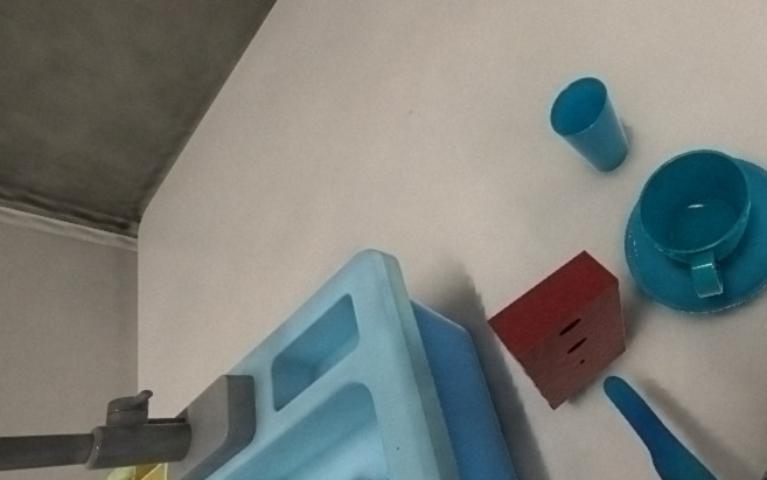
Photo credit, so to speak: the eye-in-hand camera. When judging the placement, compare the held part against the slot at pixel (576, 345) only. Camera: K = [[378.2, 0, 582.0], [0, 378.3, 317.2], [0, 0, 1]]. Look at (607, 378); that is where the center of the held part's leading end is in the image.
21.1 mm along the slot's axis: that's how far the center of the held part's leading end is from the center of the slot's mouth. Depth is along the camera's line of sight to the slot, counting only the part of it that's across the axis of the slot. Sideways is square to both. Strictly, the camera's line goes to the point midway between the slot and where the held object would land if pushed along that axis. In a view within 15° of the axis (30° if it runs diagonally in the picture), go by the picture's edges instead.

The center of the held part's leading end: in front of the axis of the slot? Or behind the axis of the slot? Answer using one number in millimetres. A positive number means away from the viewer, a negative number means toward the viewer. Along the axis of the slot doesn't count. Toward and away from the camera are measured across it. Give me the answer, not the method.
+9.6

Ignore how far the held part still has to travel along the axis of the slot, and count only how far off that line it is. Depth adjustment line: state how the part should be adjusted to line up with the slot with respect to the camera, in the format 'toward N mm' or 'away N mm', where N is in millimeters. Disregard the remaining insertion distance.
toward 9.6 mm

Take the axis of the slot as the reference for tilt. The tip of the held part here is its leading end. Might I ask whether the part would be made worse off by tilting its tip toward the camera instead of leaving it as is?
No

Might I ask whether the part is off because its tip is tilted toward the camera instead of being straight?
No

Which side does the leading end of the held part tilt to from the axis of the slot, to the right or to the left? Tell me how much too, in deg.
right, 2°

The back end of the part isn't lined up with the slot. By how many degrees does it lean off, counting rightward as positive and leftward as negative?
-2°
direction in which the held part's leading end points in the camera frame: [-0.45, -0.47, 0.76]
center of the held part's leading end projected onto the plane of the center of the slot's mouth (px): (582, 351)
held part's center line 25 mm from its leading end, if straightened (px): (641, 414)
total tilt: 21°
